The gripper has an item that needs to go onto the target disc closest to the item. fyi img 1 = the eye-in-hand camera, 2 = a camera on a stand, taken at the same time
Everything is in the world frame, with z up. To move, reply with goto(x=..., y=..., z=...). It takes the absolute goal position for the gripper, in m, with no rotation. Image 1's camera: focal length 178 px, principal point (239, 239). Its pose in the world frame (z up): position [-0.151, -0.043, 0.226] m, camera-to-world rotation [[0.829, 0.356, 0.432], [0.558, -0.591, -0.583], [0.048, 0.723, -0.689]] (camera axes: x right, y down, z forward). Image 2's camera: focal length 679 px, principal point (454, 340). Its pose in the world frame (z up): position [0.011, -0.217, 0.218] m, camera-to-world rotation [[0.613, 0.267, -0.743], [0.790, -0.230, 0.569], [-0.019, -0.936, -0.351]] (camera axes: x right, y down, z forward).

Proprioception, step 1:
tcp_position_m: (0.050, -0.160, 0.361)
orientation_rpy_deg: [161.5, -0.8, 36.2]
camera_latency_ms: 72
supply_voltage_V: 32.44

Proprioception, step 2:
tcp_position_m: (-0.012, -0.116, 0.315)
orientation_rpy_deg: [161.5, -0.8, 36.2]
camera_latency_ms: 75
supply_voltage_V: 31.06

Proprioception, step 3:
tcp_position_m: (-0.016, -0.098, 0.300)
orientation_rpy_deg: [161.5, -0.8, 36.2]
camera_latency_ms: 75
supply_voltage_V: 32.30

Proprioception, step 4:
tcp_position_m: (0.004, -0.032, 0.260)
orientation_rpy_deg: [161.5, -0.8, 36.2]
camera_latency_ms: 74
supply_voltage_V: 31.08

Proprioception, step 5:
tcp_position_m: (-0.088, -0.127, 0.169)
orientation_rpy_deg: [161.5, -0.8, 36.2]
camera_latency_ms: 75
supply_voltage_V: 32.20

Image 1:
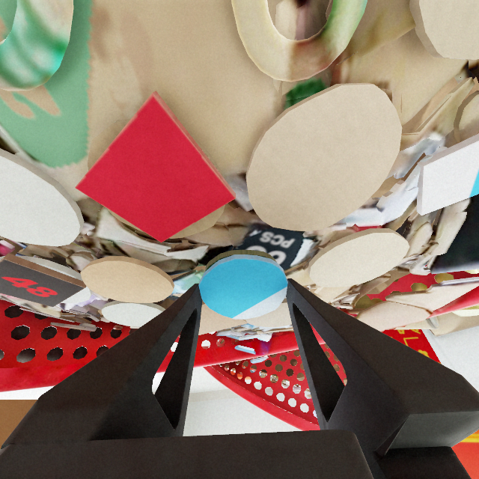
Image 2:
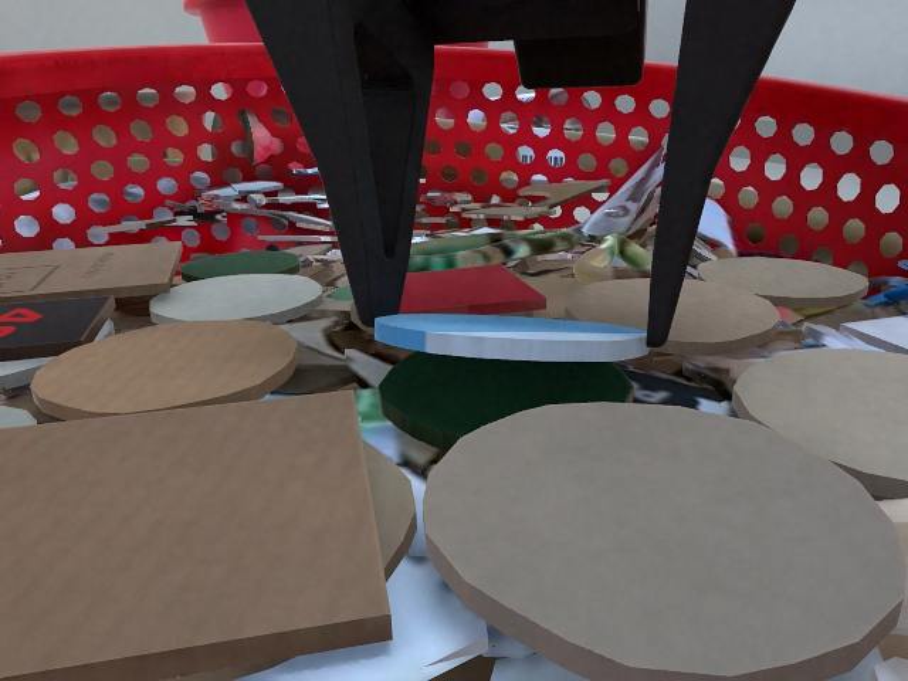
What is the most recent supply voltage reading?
32.20 V
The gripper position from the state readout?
(-0.088, -0.127, 0.169)
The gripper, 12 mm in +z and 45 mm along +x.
goto(x=-0.043, y=-0.127, z=0.181)
